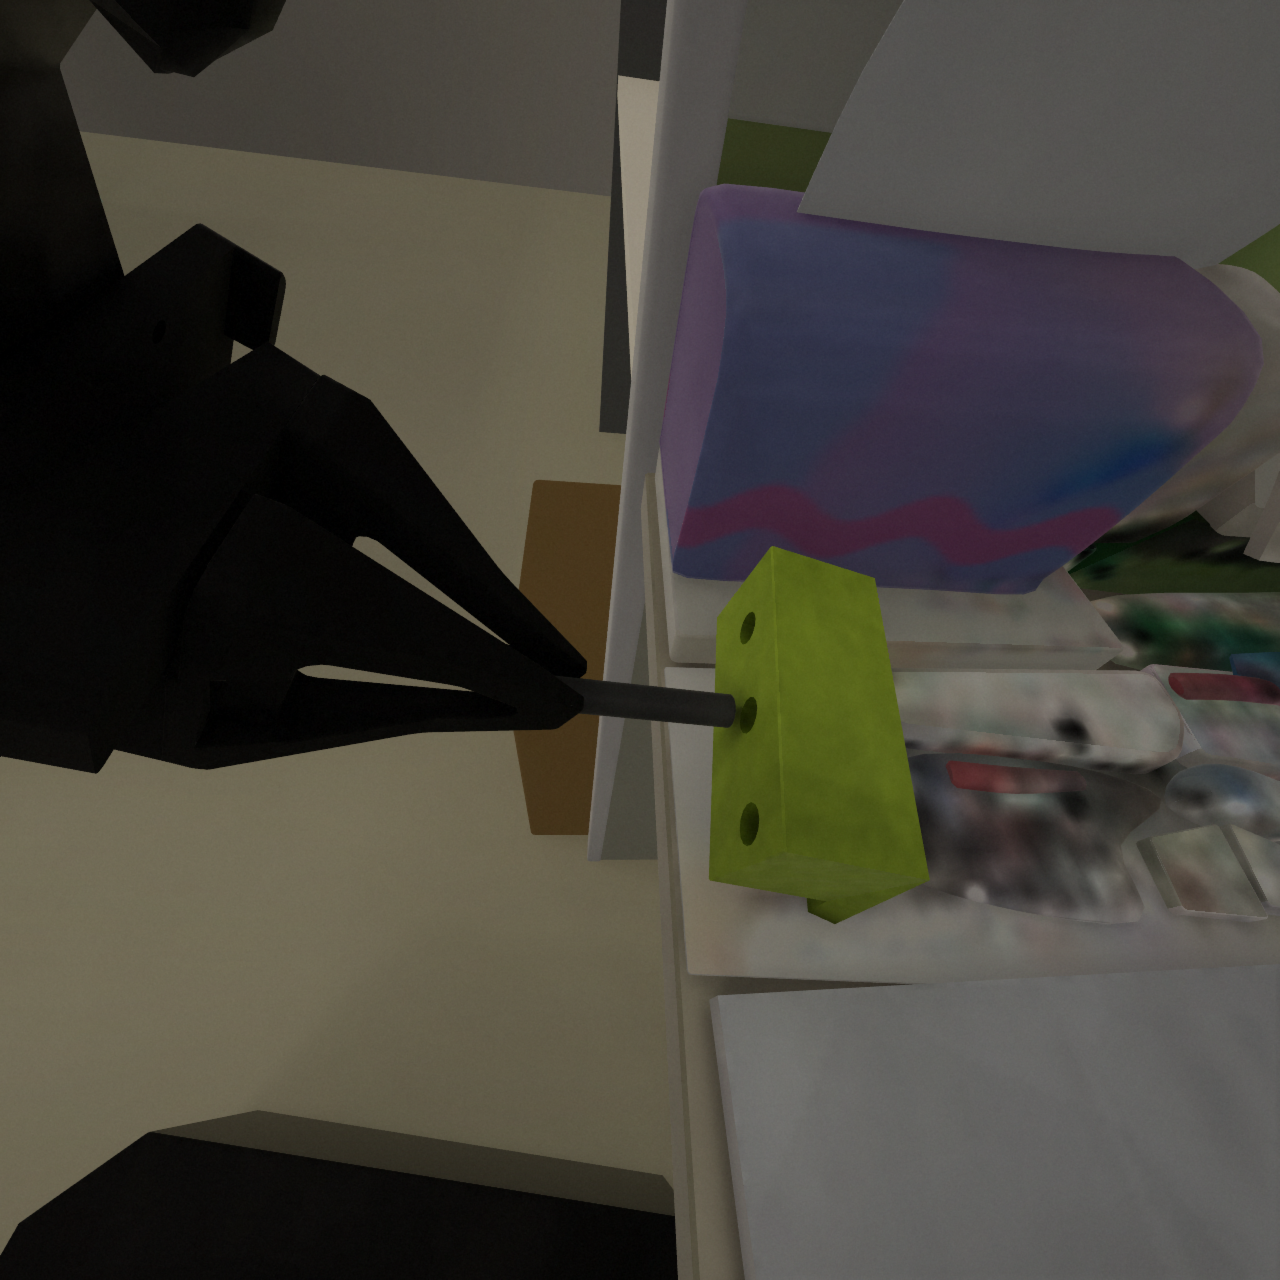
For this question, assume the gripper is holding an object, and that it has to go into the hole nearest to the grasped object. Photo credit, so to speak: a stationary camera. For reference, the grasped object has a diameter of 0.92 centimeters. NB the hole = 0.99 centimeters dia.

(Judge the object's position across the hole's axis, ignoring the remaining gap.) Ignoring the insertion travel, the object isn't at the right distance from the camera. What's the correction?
Bring it closer to the camera.

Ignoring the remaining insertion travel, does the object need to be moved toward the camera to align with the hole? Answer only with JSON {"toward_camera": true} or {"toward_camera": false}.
{"toward_camera": true}

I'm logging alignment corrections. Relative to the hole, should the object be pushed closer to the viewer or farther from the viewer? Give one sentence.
It should be pushed closer to the viewer.

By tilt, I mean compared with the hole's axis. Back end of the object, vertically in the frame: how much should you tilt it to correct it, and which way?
8°, up

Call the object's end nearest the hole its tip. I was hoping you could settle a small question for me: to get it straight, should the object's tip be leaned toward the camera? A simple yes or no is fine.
No

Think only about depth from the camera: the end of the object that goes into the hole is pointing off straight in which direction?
Toward the camera
